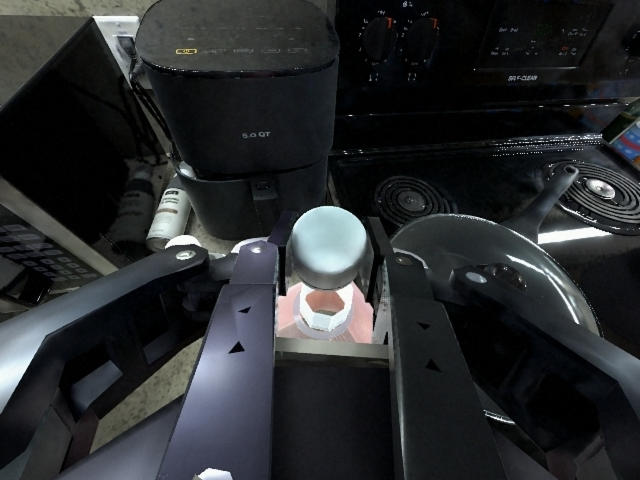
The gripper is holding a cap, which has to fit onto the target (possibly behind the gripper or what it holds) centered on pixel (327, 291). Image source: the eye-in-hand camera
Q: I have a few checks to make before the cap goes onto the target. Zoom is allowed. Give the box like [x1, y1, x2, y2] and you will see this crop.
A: [240, 190, 390, 340]
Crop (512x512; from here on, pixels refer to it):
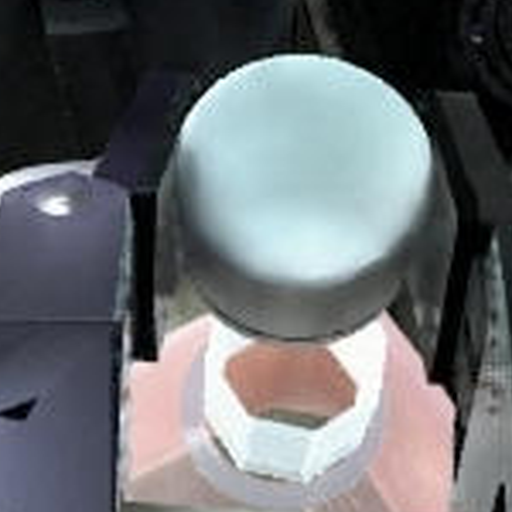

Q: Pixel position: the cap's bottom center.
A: (296, 236)

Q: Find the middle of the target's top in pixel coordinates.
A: (298, 347)

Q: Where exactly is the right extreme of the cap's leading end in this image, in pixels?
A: (411, 256)

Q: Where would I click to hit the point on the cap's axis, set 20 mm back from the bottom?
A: (304, 175)

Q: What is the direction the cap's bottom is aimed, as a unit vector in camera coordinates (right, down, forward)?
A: [-0.02, 0.42, 0.91]

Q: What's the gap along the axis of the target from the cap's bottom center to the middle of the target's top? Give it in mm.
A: 12 mm

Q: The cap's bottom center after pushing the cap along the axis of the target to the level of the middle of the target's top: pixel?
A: (290, 276)

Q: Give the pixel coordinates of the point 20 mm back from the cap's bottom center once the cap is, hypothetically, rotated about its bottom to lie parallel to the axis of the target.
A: (309, 150)

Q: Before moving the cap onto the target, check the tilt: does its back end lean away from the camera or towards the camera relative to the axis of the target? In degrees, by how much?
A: Towards, 10.1°

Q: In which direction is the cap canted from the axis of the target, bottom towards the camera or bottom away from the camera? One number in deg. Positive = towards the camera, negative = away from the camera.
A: -10.1

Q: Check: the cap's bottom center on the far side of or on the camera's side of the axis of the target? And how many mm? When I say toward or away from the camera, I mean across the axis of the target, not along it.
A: Far side, 11 mm
